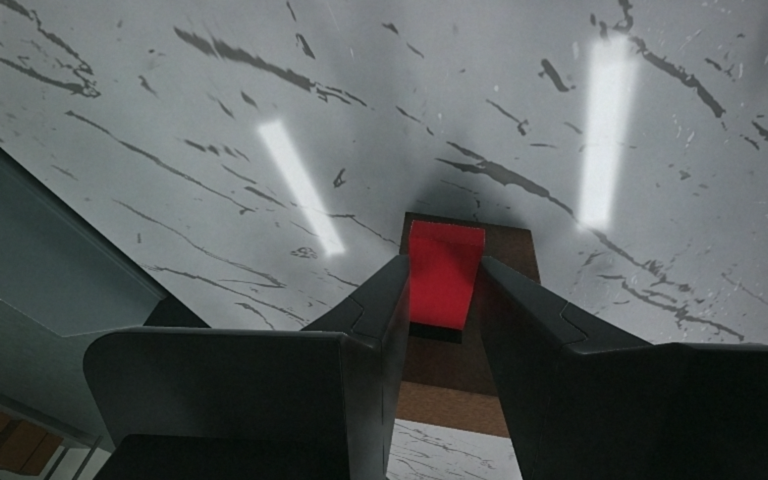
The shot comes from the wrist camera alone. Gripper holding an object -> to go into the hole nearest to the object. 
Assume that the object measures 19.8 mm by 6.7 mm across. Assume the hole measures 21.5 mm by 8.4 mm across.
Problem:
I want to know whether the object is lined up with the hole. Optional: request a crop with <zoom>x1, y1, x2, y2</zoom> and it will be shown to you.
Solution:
<zoom>330, 180, 530, 380</zoom>
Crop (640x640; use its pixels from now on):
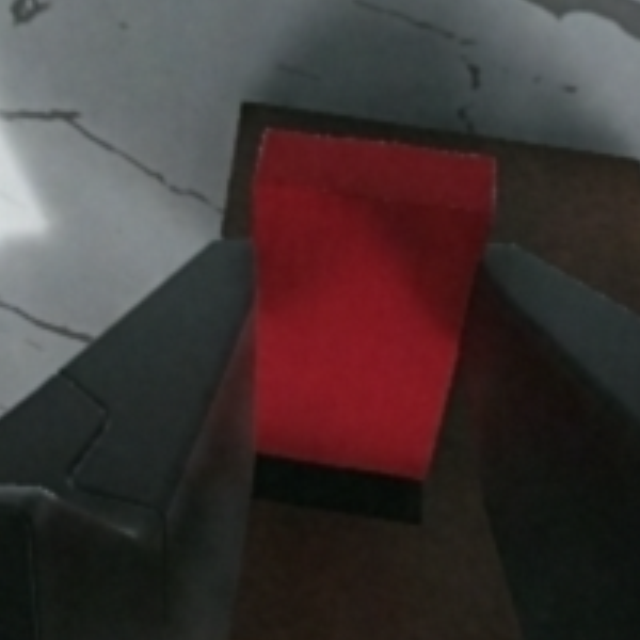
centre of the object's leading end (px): (337, 440)
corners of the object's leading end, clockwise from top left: (253, 400), (429, 429), (425, 482), (243, 452)
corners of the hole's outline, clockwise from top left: (237, 431), (421, 461), (422, 526), (229, 494)
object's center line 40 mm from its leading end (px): (371, 197)
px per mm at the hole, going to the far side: 7.5
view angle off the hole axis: 34°
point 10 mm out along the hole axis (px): (342, 427)
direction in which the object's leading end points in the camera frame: [0.03, 0.67, 0.74]
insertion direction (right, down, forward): [-0.07, 0.70, 0.71]
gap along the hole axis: 6.5 mm
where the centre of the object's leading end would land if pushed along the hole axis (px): (327, 473)
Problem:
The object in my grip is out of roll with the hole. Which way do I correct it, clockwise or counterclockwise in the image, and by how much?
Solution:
Counterclockwise, by 3°.
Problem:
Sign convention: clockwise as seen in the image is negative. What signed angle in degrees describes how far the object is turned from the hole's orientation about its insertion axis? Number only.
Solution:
-3
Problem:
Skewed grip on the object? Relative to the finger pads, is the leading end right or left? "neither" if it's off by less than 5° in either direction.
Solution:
neither
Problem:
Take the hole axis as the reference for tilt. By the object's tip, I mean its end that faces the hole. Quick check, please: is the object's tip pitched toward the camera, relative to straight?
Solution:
No
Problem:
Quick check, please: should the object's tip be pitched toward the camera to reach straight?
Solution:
Yes
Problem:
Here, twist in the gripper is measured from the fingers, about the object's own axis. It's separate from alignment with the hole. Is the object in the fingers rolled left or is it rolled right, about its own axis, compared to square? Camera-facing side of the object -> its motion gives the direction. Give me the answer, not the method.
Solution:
left
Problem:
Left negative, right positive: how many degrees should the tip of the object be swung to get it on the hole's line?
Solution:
-4°
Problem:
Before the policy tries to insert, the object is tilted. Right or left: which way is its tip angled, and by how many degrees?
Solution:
Right, 4 degrees
